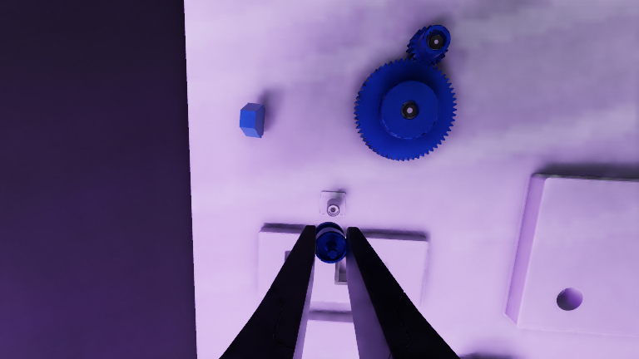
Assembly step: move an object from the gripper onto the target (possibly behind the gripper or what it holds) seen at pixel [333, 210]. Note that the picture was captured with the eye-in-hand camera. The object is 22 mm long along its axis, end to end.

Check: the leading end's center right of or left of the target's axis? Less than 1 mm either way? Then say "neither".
left
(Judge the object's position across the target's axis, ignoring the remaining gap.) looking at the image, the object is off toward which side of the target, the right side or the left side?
the left side
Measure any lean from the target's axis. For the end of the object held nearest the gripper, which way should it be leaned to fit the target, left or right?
left
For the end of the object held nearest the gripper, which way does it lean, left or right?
right
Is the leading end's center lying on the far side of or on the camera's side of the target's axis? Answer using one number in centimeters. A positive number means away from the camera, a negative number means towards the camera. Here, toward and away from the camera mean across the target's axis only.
-0.24
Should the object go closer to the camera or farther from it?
Farther
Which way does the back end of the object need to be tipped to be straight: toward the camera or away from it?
The back end needs to be tipped away from the camera.
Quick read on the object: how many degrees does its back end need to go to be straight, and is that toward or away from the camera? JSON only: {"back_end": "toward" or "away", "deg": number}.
{"back_end": "away", "deg": 5}
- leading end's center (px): (328, 236)
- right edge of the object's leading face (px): (344, 236)
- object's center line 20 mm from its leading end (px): (332, 252)
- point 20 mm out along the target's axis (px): (333, 220)
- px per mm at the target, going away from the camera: 1.5
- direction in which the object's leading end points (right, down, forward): [-0.04, -0.09, 1.00]
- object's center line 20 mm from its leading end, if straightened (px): (328, 256)
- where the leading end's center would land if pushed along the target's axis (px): (328, 207)
